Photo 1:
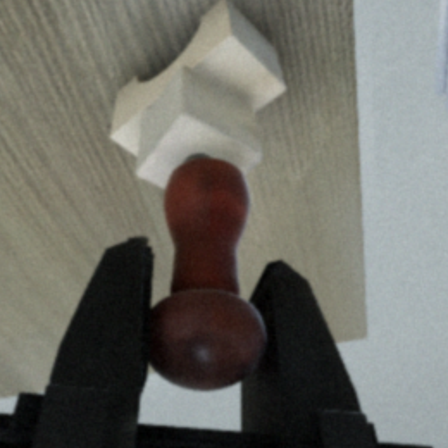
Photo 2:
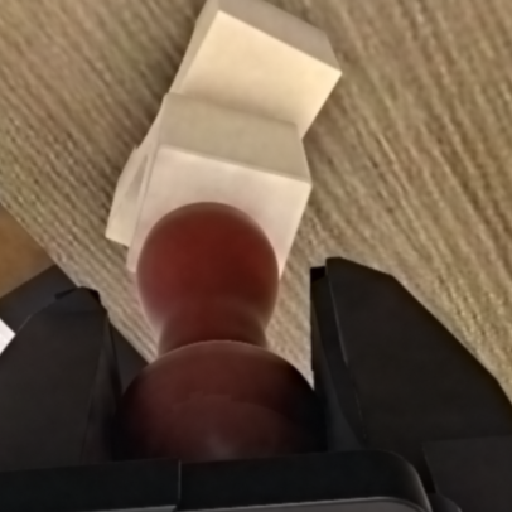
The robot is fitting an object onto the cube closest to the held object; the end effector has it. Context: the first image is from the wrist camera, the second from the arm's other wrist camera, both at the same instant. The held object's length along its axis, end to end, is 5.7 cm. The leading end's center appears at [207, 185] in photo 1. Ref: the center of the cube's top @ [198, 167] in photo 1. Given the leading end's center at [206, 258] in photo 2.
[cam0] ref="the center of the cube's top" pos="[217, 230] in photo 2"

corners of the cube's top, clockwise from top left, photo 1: [183, 113], [266, 158], [211, 211], [131, 175]
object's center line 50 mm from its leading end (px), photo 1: [203, 350]
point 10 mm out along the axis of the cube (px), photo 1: [199, 190]
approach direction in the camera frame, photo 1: [-0.06, -0.65, 0.75]
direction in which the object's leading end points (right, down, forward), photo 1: [0.01, -0.68, 0.74]
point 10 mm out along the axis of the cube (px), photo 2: [217, 258]
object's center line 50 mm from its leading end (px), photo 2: [220, 459]
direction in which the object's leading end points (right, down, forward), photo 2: [-0.04, -0.46, 0.88]
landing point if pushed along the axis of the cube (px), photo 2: [206, 234]
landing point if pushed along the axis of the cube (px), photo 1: [206, 166]

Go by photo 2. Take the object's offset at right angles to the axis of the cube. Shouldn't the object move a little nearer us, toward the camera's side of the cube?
Yes

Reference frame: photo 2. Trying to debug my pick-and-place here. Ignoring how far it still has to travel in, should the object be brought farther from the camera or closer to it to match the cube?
Closer

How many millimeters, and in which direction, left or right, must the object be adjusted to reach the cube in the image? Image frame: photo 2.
2.1 mm, right

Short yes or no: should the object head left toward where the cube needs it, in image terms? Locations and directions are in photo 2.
No

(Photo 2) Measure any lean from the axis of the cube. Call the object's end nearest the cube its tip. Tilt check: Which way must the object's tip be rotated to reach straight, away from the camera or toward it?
The tip must be rotated 3° toward the camera.

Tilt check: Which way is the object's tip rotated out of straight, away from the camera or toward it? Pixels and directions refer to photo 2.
The tip is rotated 3° away from the camera.

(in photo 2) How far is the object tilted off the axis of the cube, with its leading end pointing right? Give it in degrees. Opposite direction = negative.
-3

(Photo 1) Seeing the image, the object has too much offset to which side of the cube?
The right
